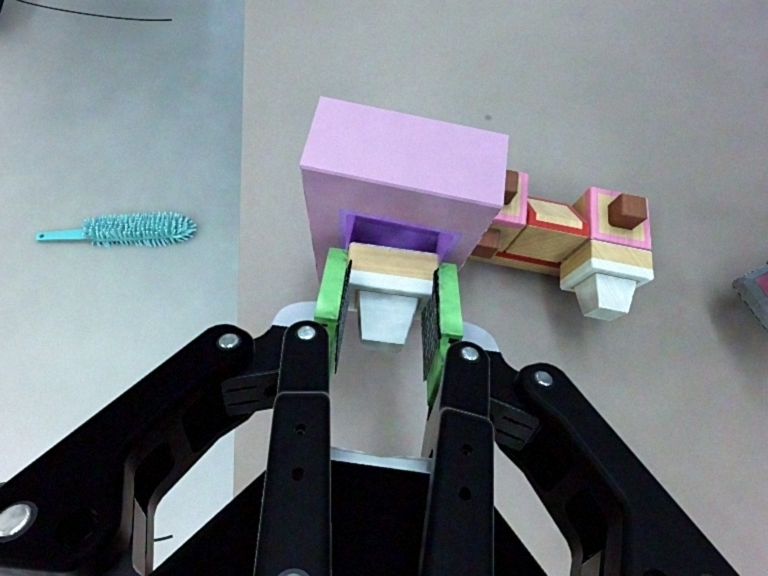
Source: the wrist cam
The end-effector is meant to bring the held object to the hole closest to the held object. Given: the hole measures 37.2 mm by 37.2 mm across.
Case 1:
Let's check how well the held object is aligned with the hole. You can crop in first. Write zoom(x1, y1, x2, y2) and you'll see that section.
zoom(300, 160, 530, 390)
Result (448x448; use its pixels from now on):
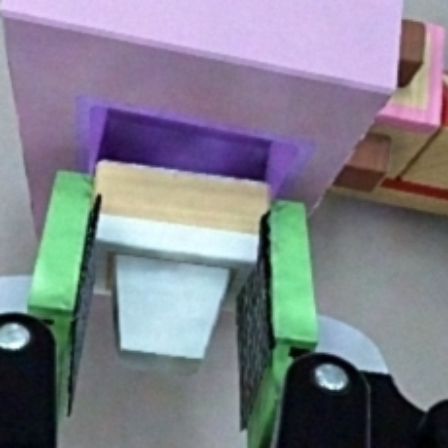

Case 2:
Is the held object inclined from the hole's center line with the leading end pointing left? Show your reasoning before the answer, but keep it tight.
Leading end at (176, 204)
30 mm back along its center line: (159, 353)
If it were straight, that would be at (149, 351)
The difference has a component of 10.1 px right
At about 5.49 px/mm, that's 10.1 / 5.49 = 1.8 mm
Its rear end leans asin(1.8 / 30) = 3° that way, so its leading end points left
Answer: Yes

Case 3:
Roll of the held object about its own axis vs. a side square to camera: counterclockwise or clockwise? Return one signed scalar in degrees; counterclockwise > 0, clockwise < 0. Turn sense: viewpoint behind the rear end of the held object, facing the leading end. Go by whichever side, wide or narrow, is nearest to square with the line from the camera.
-3

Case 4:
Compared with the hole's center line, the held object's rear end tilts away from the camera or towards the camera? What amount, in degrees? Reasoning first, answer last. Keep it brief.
If it were straight, the held object would be seen about 65° from end-on
It's seen about 66° from end-on
Its rear end leans 66 - 65 = 1° away from the camera, so its leading end points towards the camera
Answer: Away, 1°

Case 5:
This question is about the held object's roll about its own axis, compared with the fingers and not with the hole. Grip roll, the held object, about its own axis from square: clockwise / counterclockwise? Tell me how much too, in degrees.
0°

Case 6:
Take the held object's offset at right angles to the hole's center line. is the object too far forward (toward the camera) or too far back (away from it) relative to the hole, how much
too far back, 3.3 mm

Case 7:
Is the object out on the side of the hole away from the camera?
Yes

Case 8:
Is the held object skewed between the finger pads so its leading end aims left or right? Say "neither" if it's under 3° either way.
neither

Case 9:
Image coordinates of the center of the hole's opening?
(183, 172)

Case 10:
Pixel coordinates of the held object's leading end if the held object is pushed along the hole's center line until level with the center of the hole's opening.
(181, 180)

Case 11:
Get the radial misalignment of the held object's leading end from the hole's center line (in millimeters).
3.4 mm
